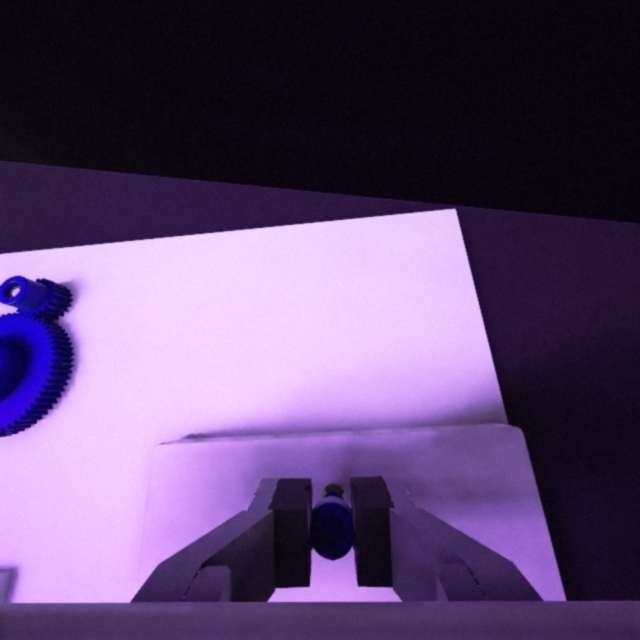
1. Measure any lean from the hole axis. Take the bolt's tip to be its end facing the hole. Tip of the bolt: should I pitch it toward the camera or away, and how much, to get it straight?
Toward, 6°
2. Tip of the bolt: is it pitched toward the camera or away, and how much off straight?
Away, 6°
